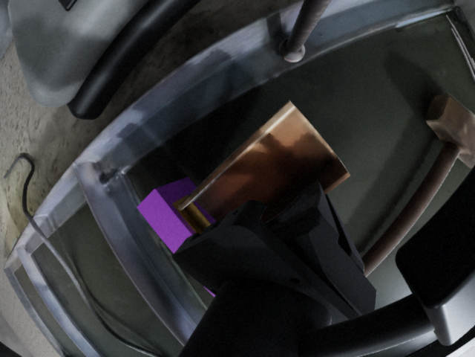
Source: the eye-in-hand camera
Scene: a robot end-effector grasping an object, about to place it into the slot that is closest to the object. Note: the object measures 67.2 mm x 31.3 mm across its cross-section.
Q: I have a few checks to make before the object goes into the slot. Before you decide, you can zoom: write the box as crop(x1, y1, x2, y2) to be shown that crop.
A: crop(160, 80, 390, 310)
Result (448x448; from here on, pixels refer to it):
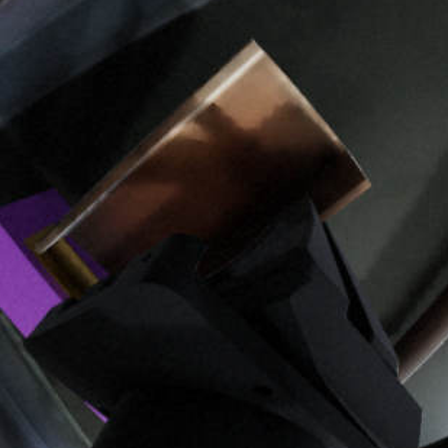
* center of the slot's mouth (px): [87, 289]
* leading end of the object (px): [96, 281]
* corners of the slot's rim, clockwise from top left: [30, 246], [56, 230], [136, 325], [122, 354]
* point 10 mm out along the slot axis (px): [100, 279]
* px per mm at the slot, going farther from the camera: 0.9
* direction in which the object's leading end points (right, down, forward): [-0.68, 0.59, 0.43]
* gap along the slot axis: 10.1 mm
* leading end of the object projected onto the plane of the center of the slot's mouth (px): [82, 292]
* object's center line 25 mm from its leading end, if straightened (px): [134, 252]

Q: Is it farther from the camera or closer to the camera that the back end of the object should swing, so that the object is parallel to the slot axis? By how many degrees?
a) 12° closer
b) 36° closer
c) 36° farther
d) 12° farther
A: d

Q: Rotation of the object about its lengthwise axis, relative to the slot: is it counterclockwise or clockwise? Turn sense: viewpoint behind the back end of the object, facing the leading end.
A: counterclockwise

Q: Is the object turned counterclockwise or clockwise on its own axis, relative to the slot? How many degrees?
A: 8° counterclockwise

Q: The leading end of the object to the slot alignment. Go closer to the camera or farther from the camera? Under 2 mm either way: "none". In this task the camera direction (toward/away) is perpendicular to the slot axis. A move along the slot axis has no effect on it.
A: farther

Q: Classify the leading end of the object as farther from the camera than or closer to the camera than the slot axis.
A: closer
